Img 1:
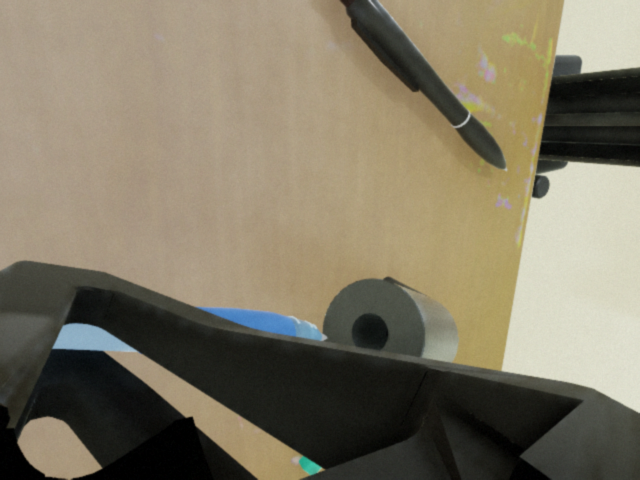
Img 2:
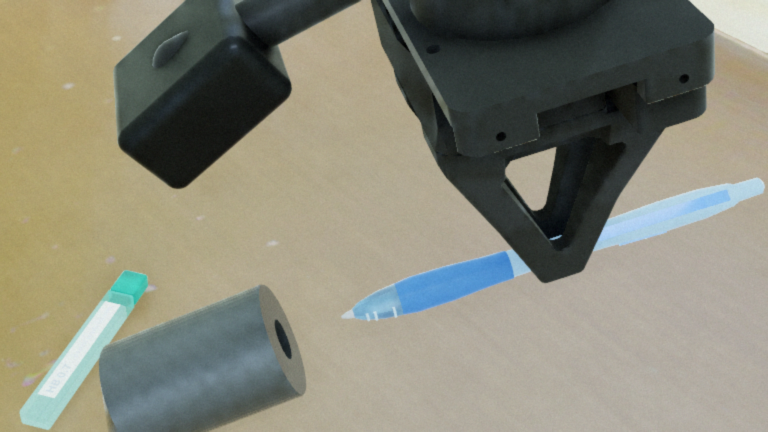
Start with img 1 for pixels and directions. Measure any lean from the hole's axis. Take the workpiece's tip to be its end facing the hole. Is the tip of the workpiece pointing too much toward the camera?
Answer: Yes
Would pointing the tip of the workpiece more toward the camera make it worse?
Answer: Yes
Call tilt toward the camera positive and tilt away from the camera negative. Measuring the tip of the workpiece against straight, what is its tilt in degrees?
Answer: +9°
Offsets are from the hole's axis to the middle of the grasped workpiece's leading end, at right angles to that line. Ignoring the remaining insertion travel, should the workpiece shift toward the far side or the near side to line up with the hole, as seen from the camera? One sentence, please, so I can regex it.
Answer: It should shift toward the near side.
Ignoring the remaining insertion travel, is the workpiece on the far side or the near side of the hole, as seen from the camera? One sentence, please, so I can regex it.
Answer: It is on the far side.
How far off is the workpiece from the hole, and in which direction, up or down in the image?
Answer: 2.0 mm down
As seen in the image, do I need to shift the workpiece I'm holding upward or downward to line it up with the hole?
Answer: upward
